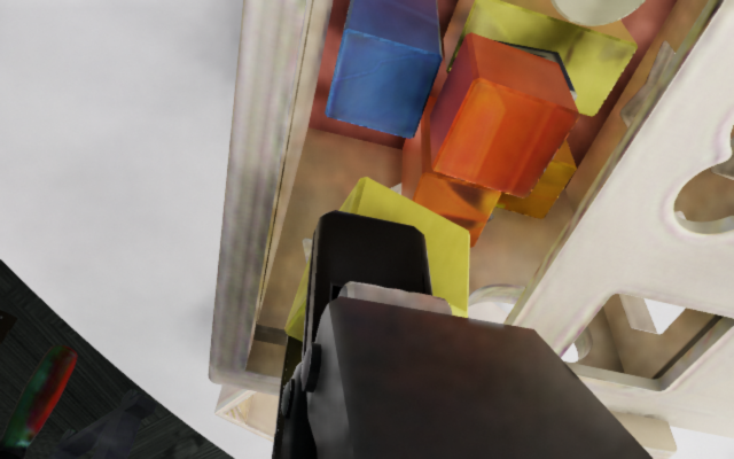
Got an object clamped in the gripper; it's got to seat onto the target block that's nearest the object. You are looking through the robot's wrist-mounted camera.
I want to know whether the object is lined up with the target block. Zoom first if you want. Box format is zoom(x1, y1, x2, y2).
zoom(190, 0, 630, 440)
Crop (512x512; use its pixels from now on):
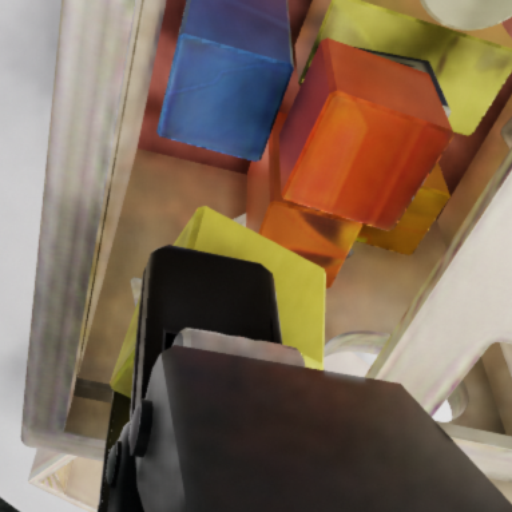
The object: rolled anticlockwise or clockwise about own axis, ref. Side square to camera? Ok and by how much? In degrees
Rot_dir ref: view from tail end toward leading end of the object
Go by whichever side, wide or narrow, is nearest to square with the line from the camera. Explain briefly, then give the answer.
Across its leading end, its midline runs from (168, 250) to (289, 313)
Square to the camera, that would run from (161, 269) to (298, 296)
So it's rolled about 21° clockwise
Final answer: Clockwise, 21 degrees
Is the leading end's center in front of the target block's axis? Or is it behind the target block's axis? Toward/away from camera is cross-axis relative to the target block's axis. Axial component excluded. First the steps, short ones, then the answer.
Leading end at (229, 282), target block at (222, 103)
Gap along the axis ≈ 49.7 mm
Pushed straight on, it lands at (235, 158)
Its miss has a component of 53.8 px away from the viewer
Scale that way ≈ 3.37 px/mm
Offset = 53.8 / 3.37 = 16.0 mm
Final answer: Behind
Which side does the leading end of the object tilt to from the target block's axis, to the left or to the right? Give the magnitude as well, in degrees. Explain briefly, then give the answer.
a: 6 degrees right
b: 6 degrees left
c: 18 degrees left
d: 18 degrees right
Leading end at (229, 282)
10 mm back along its center line: (223, 314)
If it were straight, that would be at (228, 315)
The difference has a component of 4.7 px to the left
At about 4.91 px/mm, that's 4.7 / 4.91 = 1.0 mm
Its tail end leans asin(1.0 / 10) = 6° that way, so its leading end points to the right
Final answer: a
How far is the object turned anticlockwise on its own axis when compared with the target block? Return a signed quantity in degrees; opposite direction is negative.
-13
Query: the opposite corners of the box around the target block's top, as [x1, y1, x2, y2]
[153, 32, 297, 164]
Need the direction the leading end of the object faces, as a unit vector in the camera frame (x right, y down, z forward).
[0.15, -0.62, 0.77]
